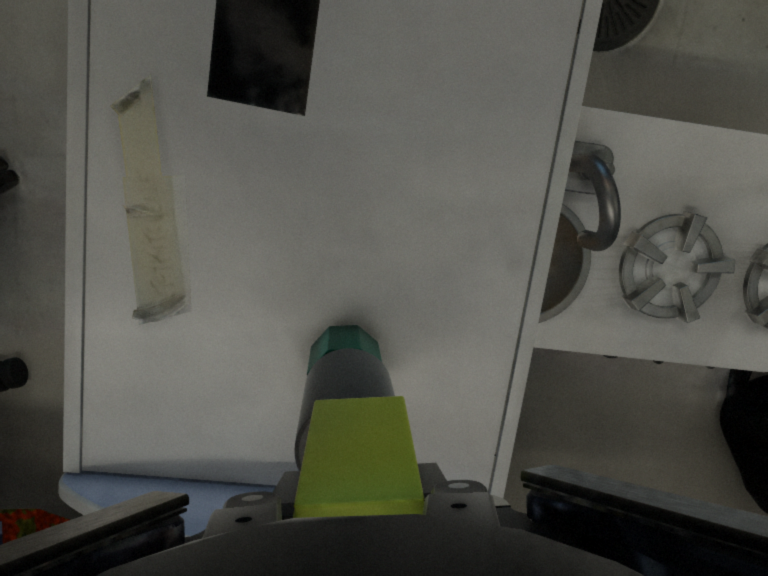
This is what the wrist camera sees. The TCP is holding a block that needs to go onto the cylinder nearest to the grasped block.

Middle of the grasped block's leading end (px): [361, 439]
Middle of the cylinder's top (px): [350, 451]
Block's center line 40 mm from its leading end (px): [361, 508]
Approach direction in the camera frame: [-0.08, -0.23, 0.97]
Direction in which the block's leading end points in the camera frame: [-0.04, -0.20, 0.98]
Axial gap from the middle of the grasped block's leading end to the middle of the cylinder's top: 0.029 m
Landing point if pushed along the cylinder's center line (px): [358, 402]

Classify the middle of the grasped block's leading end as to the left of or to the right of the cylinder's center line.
Right

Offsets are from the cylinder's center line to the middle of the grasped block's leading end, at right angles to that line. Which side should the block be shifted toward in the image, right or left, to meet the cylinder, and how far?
Left, 4 mm

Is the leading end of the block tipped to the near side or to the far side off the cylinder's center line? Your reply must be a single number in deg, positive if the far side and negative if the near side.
2

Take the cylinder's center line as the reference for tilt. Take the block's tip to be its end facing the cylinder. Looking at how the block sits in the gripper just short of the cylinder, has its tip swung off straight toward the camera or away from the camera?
Its tip has swung 2° away from the camera.

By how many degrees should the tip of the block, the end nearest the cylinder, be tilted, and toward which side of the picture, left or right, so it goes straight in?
2° to the left

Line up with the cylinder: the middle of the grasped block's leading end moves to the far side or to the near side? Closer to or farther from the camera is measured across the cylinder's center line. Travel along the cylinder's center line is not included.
Far side

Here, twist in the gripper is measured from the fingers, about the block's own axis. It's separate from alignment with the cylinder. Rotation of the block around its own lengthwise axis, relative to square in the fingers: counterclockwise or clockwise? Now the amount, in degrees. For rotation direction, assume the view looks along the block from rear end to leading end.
0°

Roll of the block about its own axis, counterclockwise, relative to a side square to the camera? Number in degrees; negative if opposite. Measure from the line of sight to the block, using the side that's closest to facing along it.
2
